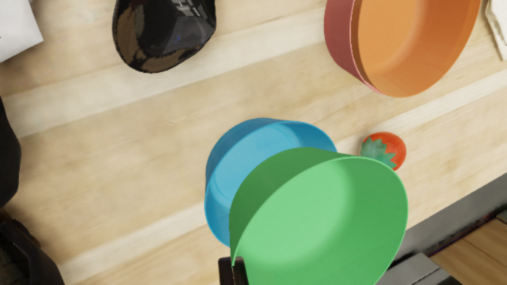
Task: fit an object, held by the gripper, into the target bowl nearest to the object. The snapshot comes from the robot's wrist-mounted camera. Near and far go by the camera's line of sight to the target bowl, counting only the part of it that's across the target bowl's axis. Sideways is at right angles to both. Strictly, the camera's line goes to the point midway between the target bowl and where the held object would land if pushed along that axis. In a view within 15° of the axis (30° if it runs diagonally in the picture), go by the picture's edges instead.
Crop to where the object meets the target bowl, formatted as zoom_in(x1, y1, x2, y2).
zoom_in(150, 20, 410, 280)
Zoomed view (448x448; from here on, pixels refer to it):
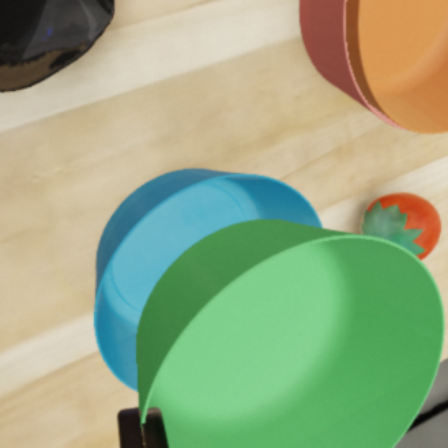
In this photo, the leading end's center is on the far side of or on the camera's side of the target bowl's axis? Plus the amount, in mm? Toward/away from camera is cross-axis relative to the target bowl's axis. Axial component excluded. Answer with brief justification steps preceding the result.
Leading end at (242, 322), target bowl at (221, 296)
Gap along the axis ≈ 19.8 mm
Pushed straight in, it lands at (221, 298)
Its miss has a component of 1.6 px away from the camera
Scale that way ≈ 1.59 px/mm
Offset = 1.6 / 1.59 = 1.0 mm
Answer: Far side, 1.0 mm
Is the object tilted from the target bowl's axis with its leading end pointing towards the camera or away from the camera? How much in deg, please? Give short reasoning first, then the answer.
If it were straight, the object would be seen about 47° from end-on
It's seen about 44° from end-on
Its rear end leans 47 - 44 = 3° towards the camera, so its leading end points away from the camera
Answer: Away, 3 degrees
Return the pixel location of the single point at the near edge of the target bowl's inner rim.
(149, 213)
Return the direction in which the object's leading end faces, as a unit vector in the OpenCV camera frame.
[-0.35, -0.33, 0.88]
